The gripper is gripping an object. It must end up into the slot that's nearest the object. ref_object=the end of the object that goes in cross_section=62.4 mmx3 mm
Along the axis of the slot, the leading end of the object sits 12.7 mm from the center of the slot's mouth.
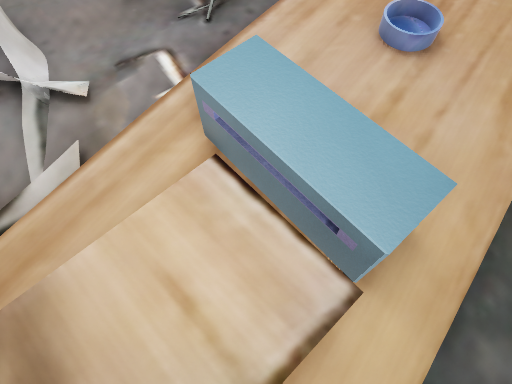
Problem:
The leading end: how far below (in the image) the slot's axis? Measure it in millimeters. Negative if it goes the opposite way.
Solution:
14.5
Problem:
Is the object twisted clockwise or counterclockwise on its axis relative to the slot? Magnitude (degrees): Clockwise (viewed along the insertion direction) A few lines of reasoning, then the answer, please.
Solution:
Across its leading end, its midline runs from (216, 156) to (362, 293)
Matched to the slot, that would run from (215, 153) to (361, 294)
So it's rolled about 3° counterclockwise
=> 3° counterclockwise
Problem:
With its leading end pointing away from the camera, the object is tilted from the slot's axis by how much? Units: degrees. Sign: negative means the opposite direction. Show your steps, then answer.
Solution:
If it were straight, the object would be seen about 72° from end-on
It's seen about 71° from end-on
Its rear end leans 72 - 71 = 1° toward the camera, so its leading end points away from the camera
=> 1
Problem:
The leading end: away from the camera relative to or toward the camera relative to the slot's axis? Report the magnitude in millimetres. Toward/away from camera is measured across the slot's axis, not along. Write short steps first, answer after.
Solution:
Leading end at (280, 216), slot at (269, 168)
Gap along the axis ≈ 12.7 mm
Pushed straight in, it lands at (310, 191)
Its miss has a component of 16.3 px toward the camera
Scale that way ≈ 1.18 px/mm
Offset = 16.3 / 1.18 = 13.8 mm
=> 13.8 mm toward
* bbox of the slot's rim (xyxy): [213, 111, 339, 234]
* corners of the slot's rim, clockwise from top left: (213, 111), (339, 229), (336, 234), (214, 119)
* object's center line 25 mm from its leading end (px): (216, 271)
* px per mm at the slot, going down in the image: 2.8
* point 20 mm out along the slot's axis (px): (226, 201)
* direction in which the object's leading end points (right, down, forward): [0.74, -0.60, 0.32]
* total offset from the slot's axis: 20.0 mm
